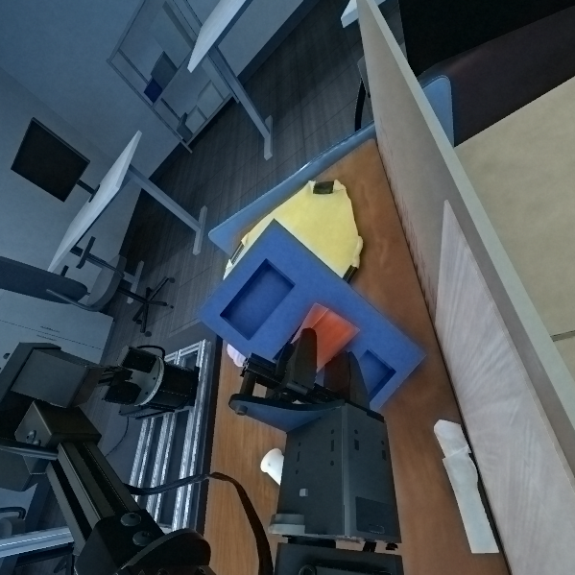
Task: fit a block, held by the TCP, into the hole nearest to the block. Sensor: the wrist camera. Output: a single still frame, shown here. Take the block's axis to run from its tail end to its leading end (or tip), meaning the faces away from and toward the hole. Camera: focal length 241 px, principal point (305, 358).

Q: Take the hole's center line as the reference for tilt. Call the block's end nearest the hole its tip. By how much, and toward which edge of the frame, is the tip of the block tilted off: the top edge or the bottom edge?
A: 16° toward the top edge
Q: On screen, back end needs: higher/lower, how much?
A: Higher, 16°
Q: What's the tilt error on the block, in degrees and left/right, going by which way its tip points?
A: 15° left
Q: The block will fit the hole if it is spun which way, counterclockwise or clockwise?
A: clockwise
